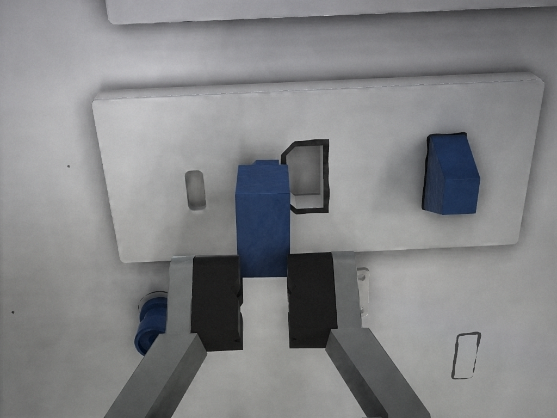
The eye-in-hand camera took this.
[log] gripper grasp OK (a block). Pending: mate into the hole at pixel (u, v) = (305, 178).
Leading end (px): [264, 189]
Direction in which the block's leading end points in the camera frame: [-0.02, -0.44, 0.90]

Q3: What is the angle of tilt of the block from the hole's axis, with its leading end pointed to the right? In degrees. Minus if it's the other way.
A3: 1

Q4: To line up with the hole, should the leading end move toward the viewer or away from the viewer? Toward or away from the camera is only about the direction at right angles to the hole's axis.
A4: Away

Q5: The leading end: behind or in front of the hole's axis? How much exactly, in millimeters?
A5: In front, 1.5 mm
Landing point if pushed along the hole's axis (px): [263, 177]
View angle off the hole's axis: 25°
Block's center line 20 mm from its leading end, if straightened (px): [265, 228]
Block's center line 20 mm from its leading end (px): [263, 226]

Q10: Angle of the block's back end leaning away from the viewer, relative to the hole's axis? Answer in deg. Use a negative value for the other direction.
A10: -1
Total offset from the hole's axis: 11.0 mm
